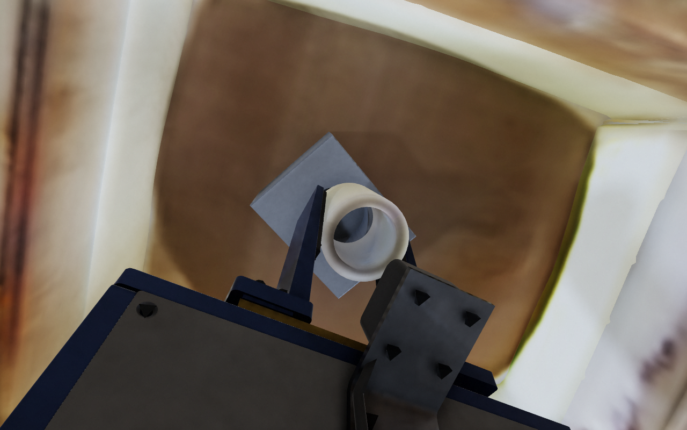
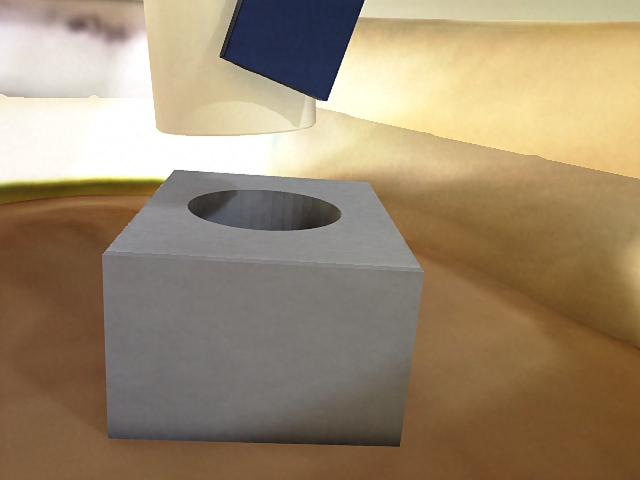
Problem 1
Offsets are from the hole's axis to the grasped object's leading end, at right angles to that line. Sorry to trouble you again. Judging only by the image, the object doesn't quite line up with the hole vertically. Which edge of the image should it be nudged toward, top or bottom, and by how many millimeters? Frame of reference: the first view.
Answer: Bottom, 7.0 mm

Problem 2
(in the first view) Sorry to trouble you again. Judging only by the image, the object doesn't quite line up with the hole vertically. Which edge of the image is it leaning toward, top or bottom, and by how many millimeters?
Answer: Top, 7.0 mm

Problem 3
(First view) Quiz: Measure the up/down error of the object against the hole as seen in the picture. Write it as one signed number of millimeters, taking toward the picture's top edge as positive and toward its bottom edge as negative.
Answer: +7.0 mm

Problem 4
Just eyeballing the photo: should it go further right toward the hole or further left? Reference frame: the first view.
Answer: It should go further left.

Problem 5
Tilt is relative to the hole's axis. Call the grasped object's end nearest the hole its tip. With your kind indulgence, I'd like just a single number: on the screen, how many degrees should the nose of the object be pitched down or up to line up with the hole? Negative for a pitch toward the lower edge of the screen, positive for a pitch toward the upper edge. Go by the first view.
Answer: +3°

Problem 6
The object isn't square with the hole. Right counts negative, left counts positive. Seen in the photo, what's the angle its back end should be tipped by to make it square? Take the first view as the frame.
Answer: 5°

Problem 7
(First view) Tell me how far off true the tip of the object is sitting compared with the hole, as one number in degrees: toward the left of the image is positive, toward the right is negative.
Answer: 5°
